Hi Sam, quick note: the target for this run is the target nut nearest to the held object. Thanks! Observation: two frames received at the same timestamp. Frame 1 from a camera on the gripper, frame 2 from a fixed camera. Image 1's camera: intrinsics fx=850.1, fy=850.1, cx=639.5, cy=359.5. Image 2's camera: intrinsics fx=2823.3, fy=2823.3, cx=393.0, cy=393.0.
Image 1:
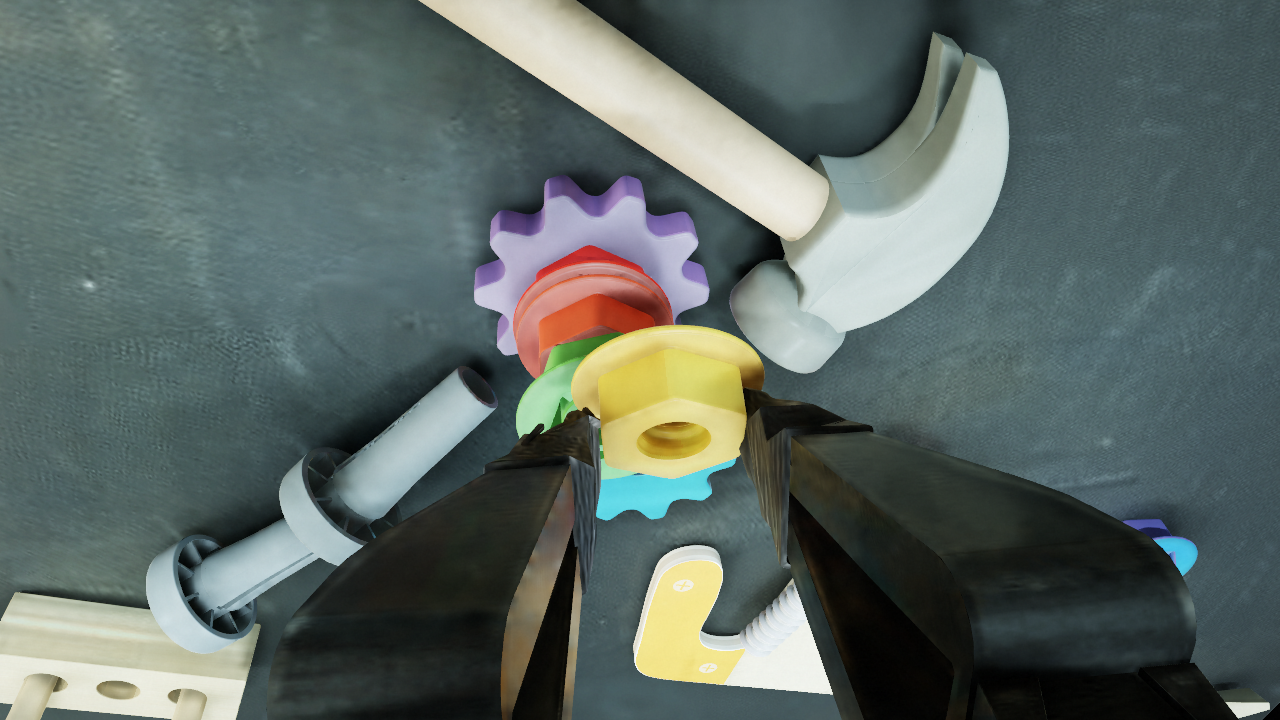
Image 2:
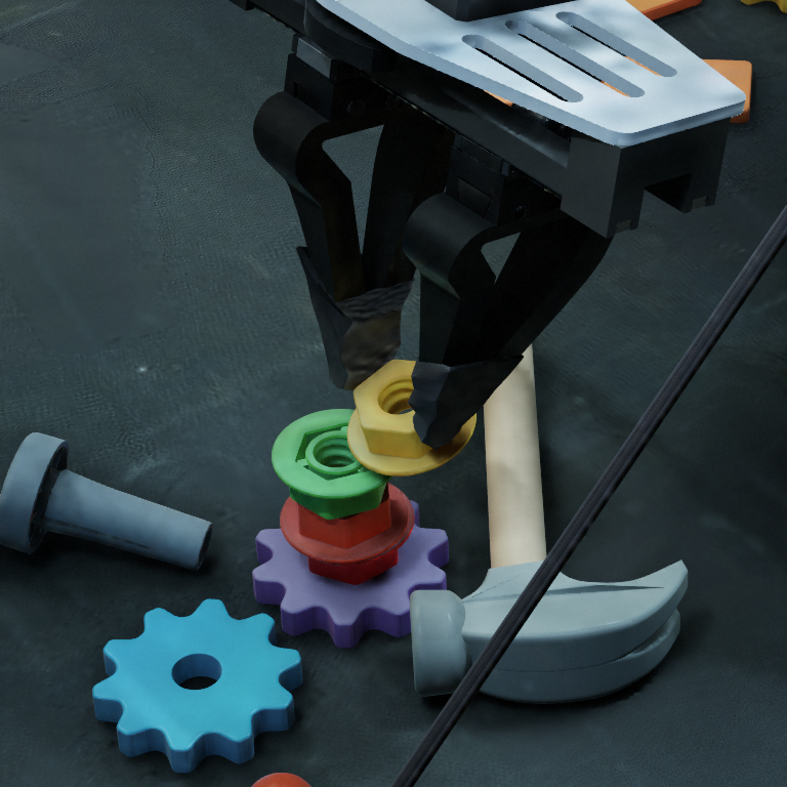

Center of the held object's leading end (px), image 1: (667, 381)
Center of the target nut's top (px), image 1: (604, 423)
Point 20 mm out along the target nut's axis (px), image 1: (612, 504)
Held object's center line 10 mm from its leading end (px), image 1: (672, 429)
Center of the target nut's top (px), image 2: (337, 450)
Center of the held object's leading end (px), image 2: (412, 427)
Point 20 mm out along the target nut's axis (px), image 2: (333, 392)
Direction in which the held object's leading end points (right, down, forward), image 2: [0.23, 0.66, 0.71]
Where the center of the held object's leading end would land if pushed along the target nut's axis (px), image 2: (413, 446)
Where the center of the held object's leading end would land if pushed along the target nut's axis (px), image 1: (663, 357)

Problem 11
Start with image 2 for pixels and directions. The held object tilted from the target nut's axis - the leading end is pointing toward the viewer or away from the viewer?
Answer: Away

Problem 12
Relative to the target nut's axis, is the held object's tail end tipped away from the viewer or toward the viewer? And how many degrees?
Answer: 6 deg toward

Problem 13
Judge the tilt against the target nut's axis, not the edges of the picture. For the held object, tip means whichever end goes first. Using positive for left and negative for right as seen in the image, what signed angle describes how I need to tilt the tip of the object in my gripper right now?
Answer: 11°

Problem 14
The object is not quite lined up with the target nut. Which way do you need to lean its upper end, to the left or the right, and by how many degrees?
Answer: To the right, 11°

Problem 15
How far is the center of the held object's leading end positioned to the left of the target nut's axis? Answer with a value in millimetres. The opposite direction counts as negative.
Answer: -19.9

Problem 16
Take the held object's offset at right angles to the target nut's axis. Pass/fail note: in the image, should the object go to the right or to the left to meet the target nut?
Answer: To the left

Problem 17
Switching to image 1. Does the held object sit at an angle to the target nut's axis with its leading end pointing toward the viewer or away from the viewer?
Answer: Toward

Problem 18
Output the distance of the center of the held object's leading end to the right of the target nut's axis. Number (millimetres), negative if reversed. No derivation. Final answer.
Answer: 12.6

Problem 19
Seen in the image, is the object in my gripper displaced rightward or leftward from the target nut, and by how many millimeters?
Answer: Rightward, 12.6 mm
